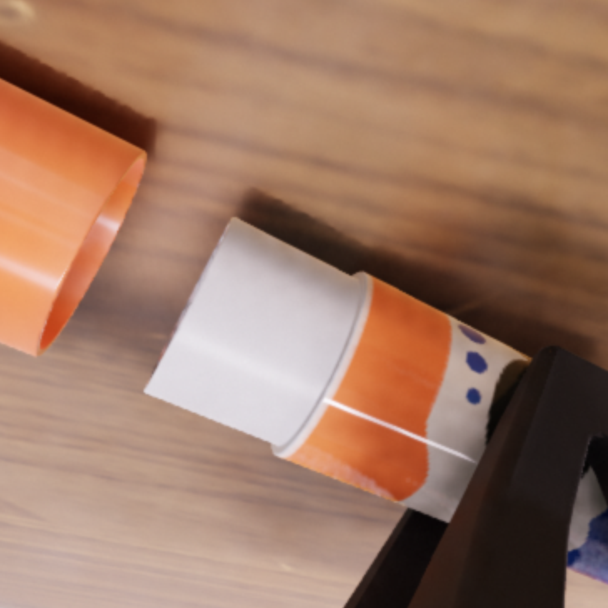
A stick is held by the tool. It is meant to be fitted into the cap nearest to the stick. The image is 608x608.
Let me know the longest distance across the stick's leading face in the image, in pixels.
197
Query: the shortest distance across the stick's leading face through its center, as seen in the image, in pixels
5
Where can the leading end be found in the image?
[188, 302]
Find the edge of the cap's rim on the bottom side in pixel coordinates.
[42, 349]
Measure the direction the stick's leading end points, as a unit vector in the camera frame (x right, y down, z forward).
[-0.82, -0.42, -0.38]
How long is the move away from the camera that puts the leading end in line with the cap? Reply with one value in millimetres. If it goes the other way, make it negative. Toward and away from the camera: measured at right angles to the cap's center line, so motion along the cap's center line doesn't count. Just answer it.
0.3
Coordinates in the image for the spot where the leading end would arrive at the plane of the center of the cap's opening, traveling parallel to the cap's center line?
[91, 258]
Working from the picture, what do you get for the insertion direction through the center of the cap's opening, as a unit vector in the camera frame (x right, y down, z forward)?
[-0.82, -0.42, -0.38]
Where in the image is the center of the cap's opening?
[94, 253]
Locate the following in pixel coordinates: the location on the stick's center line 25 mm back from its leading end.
[366, 382]
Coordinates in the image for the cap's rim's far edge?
[103, 257]
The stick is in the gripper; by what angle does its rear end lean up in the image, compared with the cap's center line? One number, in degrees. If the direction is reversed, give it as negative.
0
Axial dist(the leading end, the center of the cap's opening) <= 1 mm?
no
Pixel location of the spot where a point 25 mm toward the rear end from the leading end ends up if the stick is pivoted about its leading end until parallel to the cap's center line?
[366, 382]
